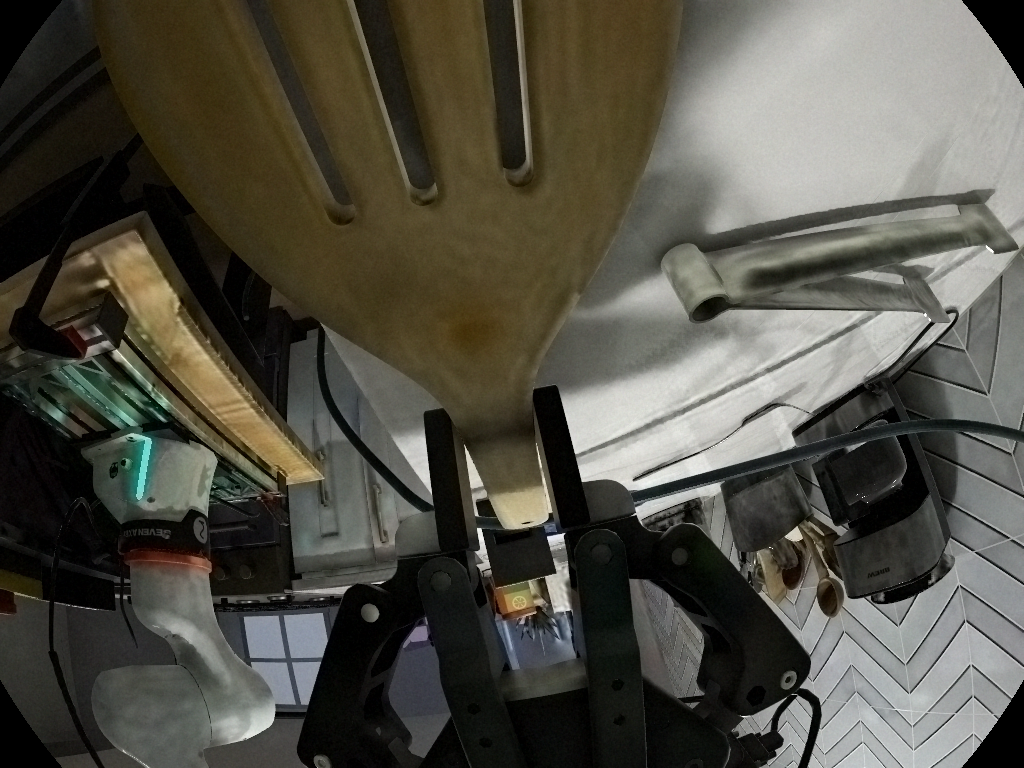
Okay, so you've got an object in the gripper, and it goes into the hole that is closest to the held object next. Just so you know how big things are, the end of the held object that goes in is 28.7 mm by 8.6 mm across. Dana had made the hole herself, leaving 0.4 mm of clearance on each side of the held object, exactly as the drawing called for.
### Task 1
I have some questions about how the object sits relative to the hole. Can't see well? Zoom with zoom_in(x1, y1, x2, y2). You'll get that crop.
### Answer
zoom_in(450, 460, 560, 570)
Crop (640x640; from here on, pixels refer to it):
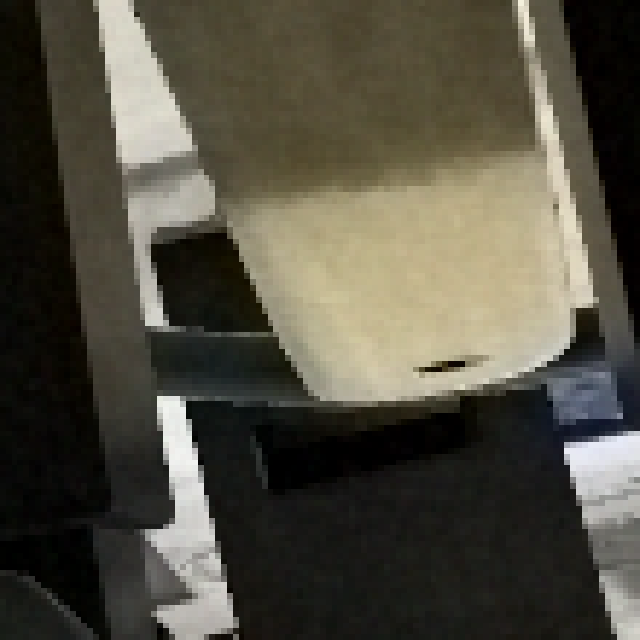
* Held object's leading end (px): (442, 358)
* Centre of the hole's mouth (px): (366, 435)
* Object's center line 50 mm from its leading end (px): (413, 266)
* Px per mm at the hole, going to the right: 7.7

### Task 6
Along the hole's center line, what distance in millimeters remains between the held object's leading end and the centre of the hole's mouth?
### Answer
Unclear when looking along the axis: about 29 to 62 mm. A look from the side would help.
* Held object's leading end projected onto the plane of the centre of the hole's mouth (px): (434, 413)
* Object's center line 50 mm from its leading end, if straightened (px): (454, 273)

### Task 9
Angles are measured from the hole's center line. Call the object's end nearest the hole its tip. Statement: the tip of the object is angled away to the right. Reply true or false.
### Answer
true

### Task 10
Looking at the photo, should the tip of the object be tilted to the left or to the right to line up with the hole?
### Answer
To the left.

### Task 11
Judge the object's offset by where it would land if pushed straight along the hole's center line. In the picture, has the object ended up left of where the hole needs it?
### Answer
No

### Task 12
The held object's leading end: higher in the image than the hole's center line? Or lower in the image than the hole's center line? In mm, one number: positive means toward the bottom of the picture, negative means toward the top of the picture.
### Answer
-2.9

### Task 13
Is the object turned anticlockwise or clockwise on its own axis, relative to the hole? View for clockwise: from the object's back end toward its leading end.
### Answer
Clockwise

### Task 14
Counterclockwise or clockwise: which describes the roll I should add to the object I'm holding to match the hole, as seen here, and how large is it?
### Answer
Counterclockwise, 3°.
